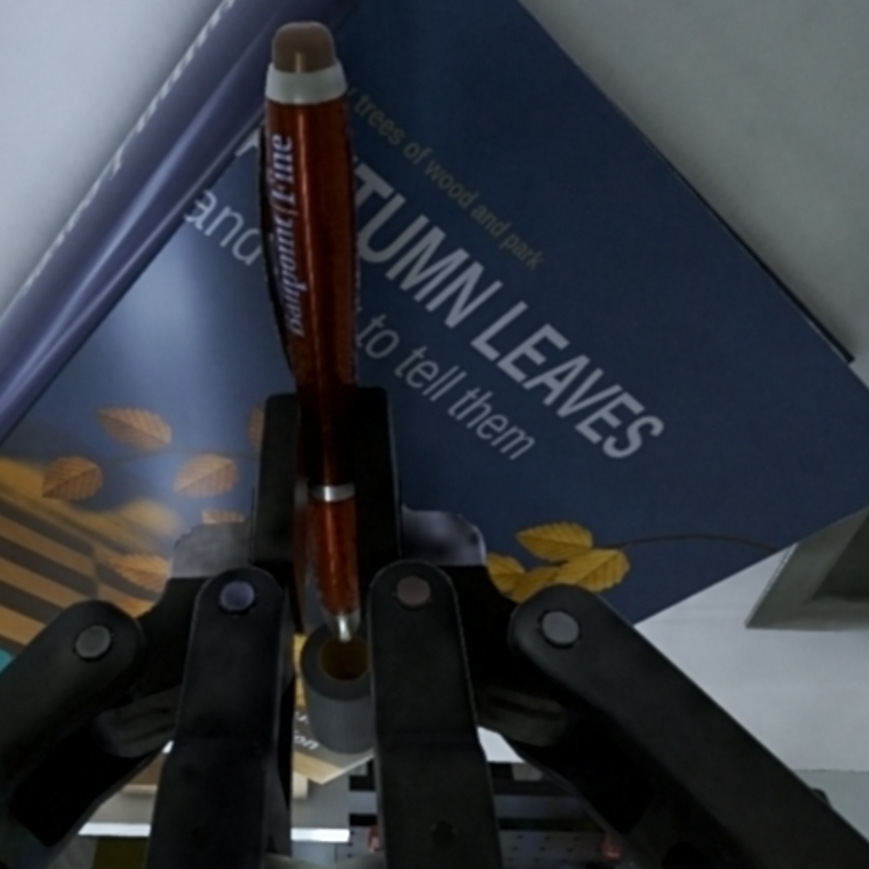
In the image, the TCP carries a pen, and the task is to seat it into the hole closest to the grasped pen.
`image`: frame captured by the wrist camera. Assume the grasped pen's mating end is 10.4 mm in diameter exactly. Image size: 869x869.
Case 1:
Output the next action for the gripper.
Shift the pen 4.1 mm toward the viewer. Then push it straight in.
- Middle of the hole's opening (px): (345, 657)
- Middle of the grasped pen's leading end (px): (343, 635)
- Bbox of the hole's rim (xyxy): [320, 635, 370, 681]
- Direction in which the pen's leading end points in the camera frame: [0.06, 0.79, 0.61]
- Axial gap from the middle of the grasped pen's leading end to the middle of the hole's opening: 2.9 mm
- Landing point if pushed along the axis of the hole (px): (344, 642)
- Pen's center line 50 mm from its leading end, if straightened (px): (332, 488)
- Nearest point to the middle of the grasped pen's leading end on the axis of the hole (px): (344, 650)
